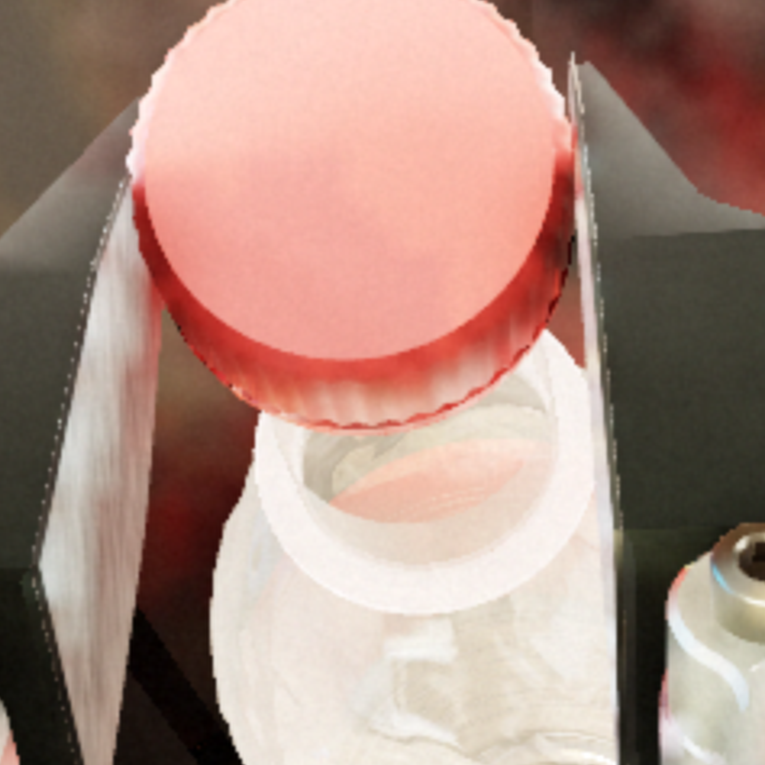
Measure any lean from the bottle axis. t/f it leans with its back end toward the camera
true
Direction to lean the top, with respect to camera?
Away from the camera.
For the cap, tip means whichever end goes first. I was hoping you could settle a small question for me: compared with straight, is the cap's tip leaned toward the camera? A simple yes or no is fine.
No
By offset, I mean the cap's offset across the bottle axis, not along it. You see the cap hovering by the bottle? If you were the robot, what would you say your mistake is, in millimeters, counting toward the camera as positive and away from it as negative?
+3.8 mm
